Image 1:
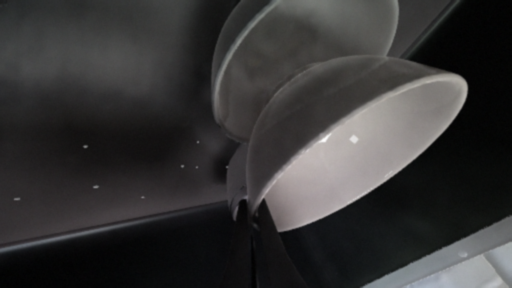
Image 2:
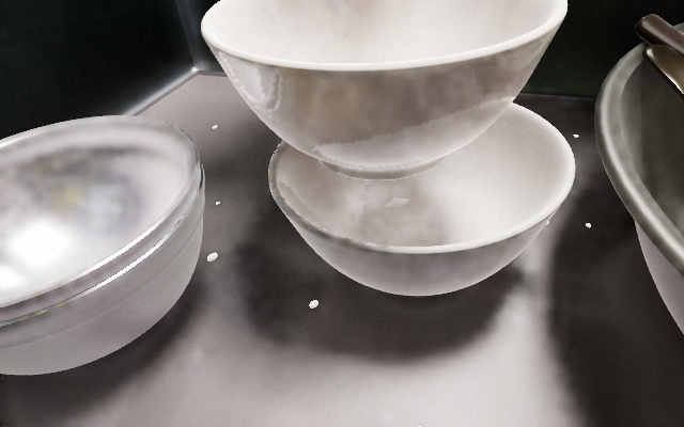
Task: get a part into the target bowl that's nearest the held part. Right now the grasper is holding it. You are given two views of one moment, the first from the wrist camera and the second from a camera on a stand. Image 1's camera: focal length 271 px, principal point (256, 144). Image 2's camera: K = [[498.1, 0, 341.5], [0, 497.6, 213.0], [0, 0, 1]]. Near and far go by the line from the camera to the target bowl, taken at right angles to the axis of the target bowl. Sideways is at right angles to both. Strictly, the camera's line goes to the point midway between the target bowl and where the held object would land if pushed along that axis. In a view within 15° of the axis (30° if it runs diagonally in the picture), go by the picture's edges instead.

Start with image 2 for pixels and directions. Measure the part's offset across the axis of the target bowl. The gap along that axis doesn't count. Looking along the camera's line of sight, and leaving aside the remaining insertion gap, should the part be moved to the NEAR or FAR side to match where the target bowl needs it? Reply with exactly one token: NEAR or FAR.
NEAR

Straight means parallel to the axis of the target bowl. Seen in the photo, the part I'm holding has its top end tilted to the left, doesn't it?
No

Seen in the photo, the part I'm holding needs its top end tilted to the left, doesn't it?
Yes

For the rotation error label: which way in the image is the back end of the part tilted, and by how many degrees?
Right, 2°

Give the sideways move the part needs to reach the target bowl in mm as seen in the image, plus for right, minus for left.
+12 mm

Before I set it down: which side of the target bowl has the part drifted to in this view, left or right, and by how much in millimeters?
Left, 12 millimeters

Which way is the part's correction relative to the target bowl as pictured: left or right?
Right
